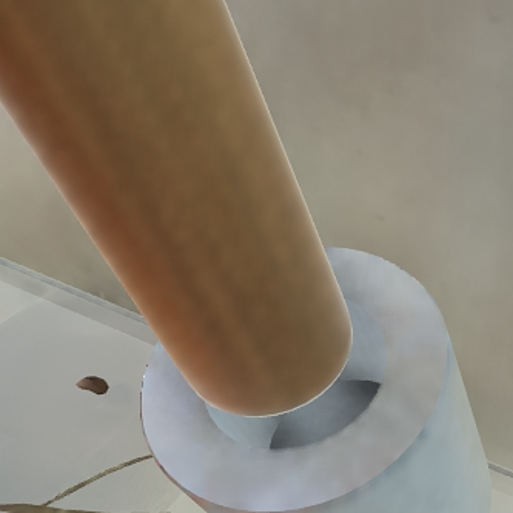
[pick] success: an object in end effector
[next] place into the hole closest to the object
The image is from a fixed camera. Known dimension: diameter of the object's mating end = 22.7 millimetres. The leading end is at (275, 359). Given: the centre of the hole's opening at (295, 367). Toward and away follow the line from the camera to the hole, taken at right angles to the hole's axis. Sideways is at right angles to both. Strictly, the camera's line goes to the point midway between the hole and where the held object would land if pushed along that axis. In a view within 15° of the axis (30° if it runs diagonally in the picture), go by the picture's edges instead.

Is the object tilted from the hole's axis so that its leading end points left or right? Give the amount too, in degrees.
left, 5°
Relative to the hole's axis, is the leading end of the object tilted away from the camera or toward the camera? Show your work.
If it were straight, the object would be seen about 37° from end-on
It's seen about 41° from end-on
Its rear end leans 41 - 37 = 4° away from the camera, so its leading end points toward the camera
Answer: toward
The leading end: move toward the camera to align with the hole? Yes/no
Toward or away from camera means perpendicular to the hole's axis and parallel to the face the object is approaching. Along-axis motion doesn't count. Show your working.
Leading end at (275, 359), hole at (295, 367)
Gap along the axis ≈ 5.4 mm
Pushed straight in, it lands at (288, 378)
Its miss has a component of 6.6 px toward the camera
Scale that way ≈ 5.78 px/mm
Offset = 6.6 / 5.78 = 1.1 mm
Answer: no
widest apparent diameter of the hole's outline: 190 px
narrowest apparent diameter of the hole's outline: 147 px
